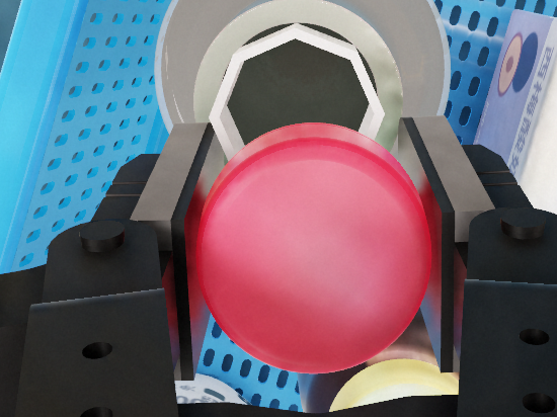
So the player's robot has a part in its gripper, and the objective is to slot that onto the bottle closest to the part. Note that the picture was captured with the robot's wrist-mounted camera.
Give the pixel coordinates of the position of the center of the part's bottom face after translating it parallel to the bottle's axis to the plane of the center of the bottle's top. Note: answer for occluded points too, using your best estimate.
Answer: (313,219)
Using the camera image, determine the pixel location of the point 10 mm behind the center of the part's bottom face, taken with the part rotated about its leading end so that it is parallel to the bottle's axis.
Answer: (312,254)
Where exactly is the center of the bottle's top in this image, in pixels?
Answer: (296,115)
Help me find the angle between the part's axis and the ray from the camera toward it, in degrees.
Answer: 11
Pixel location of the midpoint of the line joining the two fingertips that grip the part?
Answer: (311,193)
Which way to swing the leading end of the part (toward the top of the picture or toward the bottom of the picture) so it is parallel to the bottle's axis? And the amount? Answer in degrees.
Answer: 4° up
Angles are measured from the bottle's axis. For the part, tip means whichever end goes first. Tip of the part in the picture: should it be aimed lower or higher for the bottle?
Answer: higher
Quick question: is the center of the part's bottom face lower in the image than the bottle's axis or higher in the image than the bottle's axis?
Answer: lower
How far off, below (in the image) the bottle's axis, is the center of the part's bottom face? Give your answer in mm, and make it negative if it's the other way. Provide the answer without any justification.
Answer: 15.2
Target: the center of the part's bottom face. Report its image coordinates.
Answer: (313,233)
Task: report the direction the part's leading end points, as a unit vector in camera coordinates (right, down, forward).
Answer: [-0.02, 0.01, 1.00]
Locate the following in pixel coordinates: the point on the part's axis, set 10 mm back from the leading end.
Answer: (313,249)
